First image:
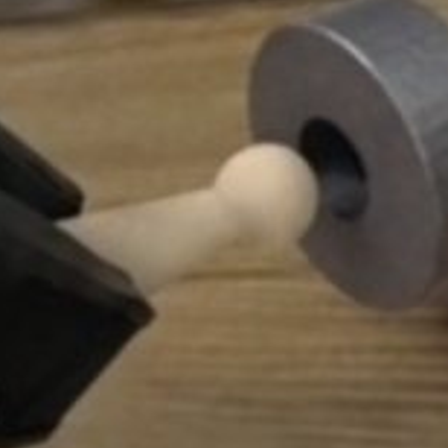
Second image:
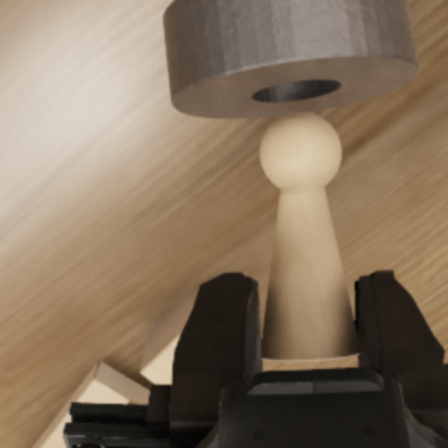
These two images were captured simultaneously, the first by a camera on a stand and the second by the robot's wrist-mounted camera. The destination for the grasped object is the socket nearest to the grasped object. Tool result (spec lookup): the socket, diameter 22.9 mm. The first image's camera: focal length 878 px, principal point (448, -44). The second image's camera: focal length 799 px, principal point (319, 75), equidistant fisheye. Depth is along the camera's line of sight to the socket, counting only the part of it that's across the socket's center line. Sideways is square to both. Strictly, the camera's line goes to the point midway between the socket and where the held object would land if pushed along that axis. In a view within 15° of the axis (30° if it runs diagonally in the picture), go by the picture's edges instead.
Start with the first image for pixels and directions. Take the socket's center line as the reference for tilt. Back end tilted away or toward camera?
away
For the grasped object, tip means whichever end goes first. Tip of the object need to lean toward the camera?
No
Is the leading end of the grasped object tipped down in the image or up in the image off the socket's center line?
Down
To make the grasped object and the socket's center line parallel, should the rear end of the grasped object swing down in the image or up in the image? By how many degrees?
Down, 4°
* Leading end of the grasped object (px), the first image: (310, 178)
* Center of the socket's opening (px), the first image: (332, 169)
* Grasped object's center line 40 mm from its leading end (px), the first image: (113, 262)
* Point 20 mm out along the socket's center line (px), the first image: (250, 212)
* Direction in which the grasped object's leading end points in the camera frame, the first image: [0.77, -0.21, 0.60]
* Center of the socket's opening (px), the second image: (296, 91)
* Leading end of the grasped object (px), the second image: (298, 112)
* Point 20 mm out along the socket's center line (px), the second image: (307, 169)
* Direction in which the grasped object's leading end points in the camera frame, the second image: [-0.05, -0.97, 0.24]
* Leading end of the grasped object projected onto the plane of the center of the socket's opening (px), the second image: (295, 91)
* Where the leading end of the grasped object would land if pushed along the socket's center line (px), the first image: (331, 166)
